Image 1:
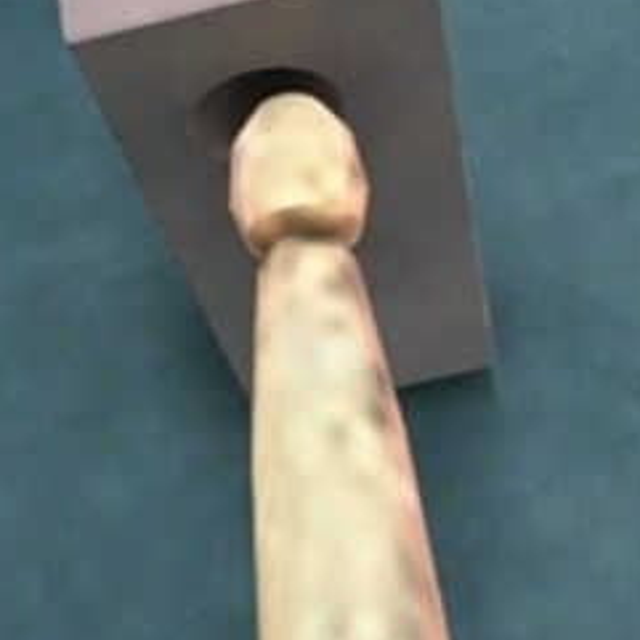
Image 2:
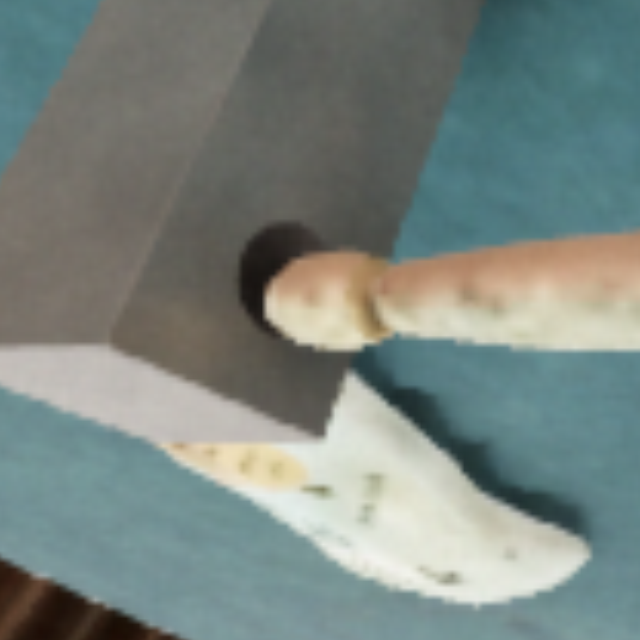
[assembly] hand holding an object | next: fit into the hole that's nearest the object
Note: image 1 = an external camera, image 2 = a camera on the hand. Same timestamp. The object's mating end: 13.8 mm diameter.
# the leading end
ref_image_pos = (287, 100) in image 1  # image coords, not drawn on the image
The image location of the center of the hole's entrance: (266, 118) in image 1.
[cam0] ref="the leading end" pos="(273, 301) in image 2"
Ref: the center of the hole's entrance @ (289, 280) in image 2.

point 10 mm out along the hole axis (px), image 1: (281, 194)
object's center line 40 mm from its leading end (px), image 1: (331, 462)
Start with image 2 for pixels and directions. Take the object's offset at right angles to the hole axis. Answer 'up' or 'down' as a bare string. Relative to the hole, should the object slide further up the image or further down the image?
up
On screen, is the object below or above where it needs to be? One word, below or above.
below
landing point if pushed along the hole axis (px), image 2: (261, 302)
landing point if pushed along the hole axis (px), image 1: (283, 84)
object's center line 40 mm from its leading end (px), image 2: (538, 293)
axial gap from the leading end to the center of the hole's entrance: 2.1 mm
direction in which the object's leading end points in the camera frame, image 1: [-0.12, -0.88, 0.45]
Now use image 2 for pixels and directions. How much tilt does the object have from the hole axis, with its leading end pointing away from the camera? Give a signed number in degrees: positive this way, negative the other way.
-5
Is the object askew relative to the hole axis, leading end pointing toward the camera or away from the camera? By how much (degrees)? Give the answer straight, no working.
toward, 5°
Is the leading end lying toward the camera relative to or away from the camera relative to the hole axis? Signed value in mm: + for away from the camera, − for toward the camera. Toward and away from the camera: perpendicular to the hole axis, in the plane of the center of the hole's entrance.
-4.9
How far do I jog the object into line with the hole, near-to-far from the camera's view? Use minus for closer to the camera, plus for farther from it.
+4.9 mm
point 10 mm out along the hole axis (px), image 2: (347, 278)
